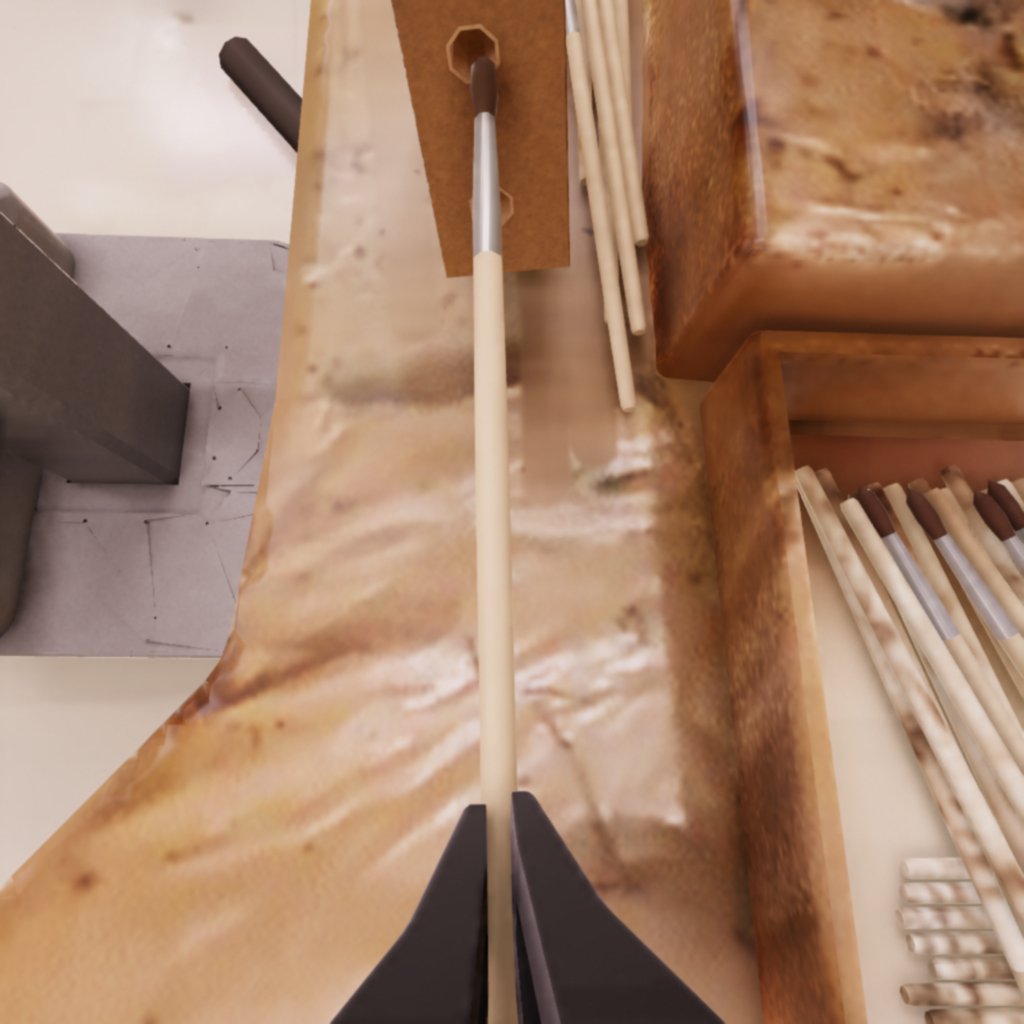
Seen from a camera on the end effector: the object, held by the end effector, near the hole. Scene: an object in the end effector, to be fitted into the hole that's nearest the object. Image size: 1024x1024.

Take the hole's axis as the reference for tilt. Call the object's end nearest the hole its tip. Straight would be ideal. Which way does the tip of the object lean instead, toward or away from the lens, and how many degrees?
Toward the lens, 18°
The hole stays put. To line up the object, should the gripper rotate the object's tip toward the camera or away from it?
Rotate the tip 18° away from the camera.
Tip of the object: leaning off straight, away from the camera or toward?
Toward
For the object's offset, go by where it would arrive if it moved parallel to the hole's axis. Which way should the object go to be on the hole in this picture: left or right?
left
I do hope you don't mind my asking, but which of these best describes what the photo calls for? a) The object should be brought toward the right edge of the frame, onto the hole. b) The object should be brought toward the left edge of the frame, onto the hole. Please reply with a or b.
b
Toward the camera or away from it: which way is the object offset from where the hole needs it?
Toward
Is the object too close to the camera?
Yes.
